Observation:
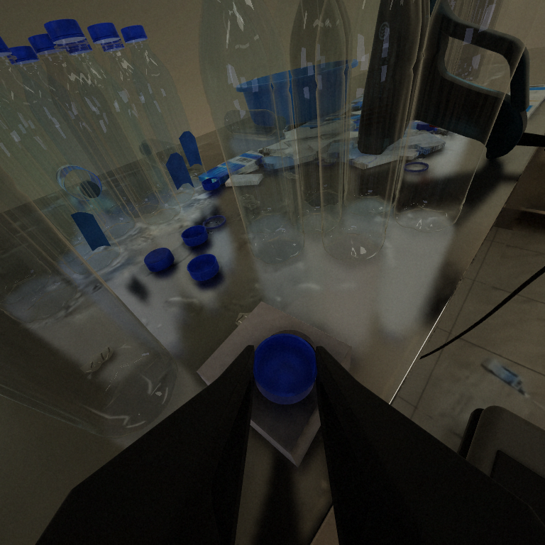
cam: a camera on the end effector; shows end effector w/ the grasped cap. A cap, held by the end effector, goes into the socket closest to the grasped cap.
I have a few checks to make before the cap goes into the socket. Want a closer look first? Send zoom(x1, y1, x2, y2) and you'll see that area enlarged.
zoom(150, 290, 370, 510)
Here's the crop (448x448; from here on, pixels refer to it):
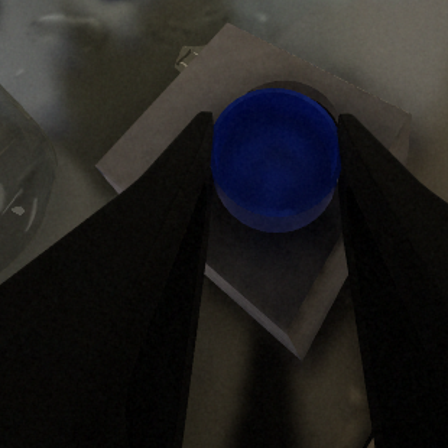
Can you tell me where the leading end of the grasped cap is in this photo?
[274, 168]
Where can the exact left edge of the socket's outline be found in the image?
[222, 149]
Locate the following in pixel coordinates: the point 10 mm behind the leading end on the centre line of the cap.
[275, 148]
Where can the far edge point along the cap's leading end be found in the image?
[260, 113]
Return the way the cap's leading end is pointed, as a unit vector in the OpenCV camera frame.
[0.02, 0.73, 0.68]
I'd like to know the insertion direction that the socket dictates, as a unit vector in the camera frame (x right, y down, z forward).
[0.17, 0.73, 0.67]
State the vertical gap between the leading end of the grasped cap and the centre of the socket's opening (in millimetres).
8 mm
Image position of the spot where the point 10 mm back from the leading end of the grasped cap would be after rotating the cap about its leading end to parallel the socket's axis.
[268, 148]
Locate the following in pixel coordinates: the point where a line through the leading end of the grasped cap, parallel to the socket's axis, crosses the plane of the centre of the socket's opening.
[278, 182]
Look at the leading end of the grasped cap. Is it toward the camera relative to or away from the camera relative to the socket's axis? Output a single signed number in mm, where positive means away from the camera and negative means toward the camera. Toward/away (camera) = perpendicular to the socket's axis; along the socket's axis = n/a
-13
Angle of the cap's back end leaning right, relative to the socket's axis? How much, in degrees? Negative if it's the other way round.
+8
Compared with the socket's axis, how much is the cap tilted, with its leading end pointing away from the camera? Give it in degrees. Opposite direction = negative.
+2
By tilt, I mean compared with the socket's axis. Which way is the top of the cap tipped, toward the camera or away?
toward
